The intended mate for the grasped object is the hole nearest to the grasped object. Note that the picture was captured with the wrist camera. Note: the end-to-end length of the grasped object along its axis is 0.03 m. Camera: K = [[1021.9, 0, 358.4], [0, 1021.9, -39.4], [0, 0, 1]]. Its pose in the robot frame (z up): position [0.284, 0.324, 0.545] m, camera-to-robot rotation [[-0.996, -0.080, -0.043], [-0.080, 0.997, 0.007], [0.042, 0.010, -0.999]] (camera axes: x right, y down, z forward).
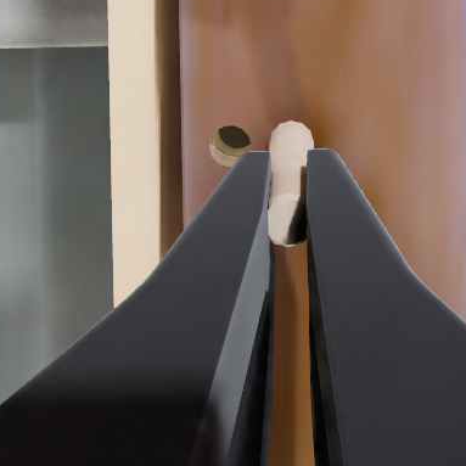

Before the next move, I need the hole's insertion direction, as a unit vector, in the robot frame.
[0.00, 0.00, -1.00]
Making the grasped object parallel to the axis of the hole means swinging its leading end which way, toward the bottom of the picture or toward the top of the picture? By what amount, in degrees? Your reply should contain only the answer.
down, 4.9°
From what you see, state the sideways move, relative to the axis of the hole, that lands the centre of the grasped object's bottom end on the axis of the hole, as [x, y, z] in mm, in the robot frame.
[8.0, 1.8, 0.0]
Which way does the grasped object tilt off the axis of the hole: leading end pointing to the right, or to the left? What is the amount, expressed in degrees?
left, 0.7°
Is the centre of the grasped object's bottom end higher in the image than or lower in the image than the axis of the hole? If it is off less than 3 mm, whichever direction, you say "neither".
neither
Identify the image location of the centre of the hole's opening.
[230, 146]
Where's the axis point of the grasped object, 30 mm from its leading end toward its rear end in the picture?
[288, 222]
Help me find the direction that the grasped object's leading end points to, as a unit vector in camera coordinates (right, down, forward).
[-0.05, -0.10, 0.99]
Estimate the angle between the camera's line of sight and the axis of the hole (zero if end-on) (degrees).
11.8°
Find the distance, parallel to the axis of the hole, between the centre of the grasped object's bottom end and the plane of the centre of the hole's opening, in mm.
Unclear when looking along the axis: roughly 0 to 10 mm. A side view would settle it.
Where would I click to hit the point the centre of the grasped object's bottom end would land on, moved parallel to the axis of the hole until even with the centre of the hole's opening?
[292, 136]
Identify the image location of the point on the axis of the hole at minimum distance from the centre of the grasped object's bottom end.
[228, 150]
